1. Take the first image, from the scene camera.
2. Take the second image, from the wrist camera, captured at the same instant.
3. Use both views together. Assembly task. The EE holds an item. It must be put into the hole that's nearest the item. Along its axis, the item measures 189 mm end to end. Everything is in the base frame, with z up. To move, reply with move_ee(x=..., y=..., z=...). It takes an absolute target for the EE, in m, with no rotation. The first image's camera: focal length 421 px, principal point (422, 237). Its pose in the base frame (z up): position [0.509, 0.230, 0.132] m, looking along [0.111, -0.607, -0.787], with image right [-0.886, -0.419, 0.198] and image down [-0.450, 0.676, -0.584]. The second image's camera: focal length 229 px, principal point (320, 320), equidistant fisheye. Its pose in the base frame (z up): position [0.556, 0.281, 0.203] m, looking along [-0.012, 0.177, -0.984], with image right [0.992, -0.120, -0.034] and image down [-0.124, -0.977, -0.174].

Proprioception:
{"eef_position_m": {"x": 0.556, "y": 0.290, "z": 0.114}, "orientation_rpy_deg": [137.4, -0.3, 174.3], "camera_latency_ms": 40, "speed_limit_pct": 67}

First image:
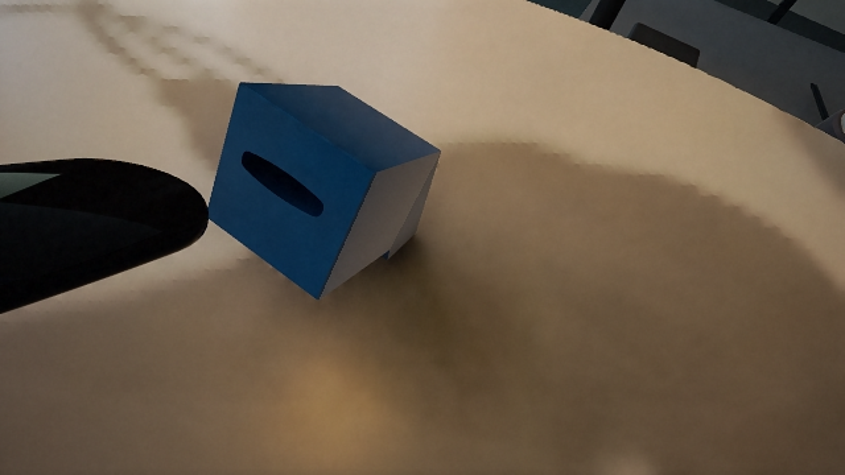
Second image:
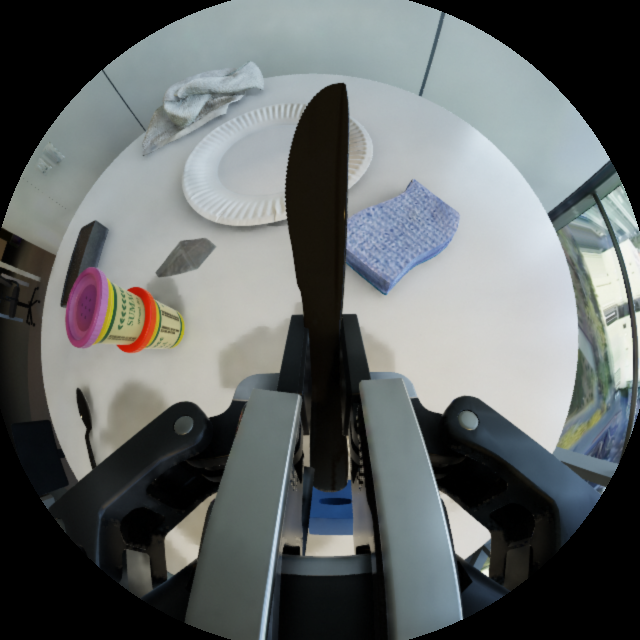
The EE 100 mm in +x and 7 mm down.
move_ee(x=0.656, y=0.290, z=0.107)
